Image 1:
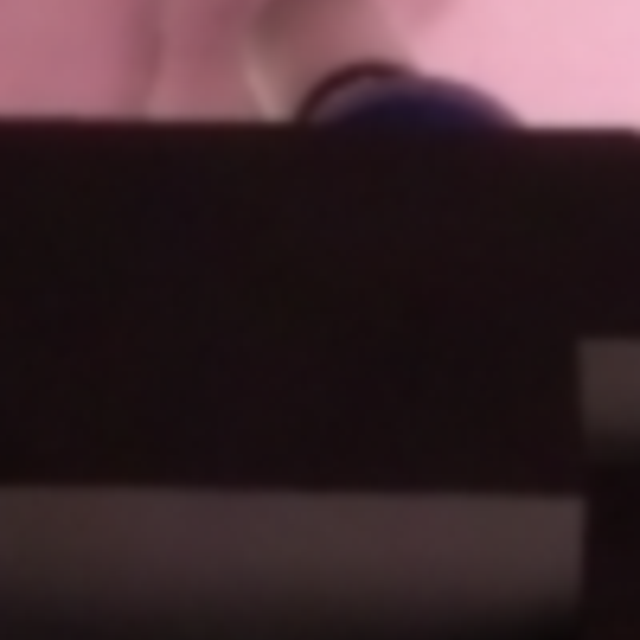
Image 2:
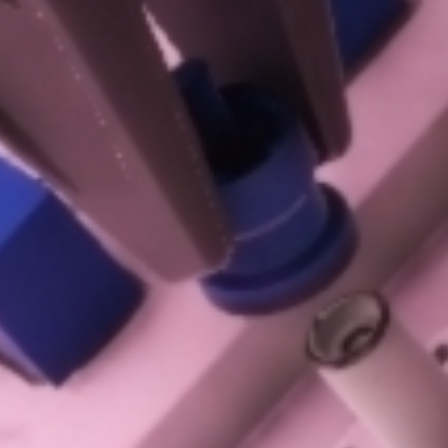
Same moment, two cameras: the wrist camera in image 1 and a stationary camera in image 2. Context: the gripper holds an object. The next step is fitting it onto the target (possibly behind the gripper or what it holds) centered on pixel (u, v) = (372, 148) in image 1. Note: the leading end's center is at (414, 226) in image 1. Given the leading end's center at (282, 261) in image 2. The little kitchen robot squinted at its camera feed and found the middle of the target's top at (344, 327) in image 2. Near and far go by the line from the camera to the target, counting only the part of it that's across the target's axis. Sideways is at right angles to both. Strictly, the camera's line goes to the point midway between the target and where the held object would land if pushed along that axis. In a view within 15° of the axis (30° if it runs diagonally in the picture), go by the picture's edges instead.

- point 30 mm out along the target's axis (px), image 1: (505, 407)
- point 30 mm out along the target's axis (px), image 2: (158, 114)
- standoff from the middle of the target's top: 9.7 mm
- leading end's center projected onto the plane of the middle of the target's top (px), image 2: (341, 328)
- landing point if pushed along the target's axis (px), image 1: (376, 153)
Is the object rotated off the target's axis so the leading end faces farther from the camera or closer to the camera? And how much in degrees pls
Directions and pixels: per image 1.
farther, 8°
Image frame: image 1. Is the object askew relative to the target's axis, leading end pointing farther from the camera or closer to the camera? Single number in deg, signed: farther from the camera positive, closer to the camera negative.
8
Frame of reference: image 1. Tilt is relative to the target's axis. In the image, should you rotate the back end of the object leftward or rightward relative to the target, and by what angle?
Rightward, 8°
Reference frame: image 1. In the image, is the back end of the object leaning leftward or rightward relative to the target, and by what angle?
Leftward, 8°
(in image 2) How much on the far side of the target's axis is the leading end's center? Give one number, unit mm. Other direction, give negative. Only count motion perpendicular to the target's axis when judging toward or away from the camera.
0.2
